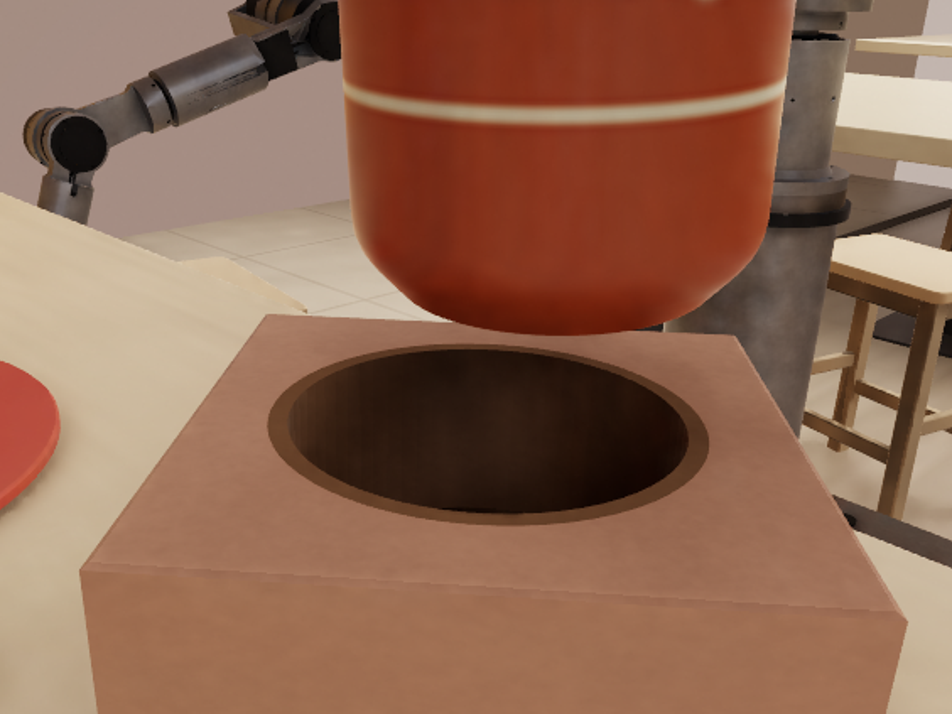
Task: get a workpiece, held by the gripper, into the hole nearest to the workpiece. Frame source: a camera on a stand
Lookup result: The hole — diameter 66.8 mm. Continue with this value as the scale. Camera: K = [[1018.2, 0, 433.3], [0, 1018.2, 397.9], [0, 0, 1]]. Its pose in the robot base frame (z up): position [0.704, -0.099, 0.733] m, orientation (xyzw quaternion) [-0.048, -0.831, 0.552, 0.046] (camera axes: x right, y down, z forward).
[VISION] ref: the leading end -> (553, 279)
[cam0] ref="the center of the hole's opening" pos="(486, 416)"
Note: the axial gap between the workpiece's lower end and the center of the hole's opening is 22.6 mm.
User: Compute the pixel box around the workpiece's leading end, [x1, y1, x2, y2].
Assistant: [394, 232, 717, 340]
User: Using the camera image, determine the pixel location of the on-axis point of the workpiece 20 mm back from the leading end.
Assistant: (556, 158)
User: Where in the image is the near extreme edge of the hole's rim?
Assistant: (474, 512)
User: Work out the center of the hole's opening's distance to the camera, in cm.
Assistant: 17.3 cm
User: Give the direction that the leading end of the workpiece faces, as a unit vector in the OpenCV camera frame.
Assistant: [0.02, 0.90, 0.43]
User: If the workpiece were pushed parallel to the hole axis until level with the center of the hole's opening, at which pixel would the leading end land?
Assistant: (544, 403)
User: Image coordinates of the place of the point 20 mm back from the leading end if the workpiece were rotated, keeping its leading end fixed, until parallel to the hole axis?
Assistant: (561, 157)
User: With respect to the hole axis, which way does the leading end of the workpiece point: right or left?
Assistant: Right
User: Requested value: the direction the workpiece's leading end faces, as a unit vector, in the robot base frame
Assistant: [-0.05, -0.05, -1.00]
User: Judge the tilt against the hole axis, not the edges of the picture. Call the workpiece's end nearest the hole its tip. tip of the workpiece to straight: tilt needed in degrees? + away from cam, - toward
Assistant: -3°
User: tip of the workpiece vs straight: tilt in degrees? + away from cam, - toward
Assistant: +3°
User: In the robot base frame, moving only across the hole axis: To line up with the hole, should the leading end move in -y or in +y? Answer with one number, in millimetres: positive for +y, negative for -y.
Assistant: 4.9
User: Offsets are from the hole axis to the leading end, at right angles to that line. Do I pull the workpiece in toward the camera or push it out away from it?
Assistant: Pull it in toward the camera, 7.3 mm.
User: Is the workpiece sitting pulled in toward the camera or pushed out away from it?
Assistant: Pushed out away from the camera, 7.3 mm.
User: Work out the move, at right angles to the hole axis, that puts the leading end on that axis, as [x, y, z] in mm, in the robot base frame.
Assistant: [11.2, 4.9, 0.0]
